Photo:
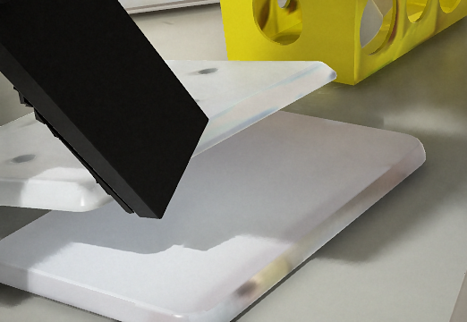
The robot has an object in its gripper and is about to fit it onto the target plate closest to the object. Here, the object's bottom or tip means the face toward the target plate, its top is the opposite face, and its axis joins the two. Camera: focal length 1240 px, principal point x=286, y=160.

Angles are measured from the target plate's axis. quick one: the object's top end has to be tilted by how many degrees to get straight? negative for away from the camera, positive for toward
+6°

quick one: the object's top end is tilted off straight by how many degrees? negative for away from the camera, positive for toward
-6°

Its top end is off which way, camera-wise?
Away from the camera.

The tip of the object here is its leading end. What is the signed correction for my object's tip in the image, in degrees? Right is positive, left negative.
-6°

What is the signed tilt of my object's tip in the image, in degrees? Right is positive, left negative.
6°

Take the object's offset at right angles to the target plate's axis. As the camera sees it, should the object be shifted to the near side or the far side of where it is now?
the near side

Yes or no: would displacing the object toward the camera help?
Yes

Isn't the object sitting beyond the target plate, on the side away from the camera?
Yes

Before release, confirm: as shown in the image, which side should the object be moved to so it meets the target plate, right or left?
Right

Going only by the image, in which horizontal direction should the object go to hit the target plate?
Rightward

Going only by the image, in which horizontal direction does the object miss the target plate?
Leftward
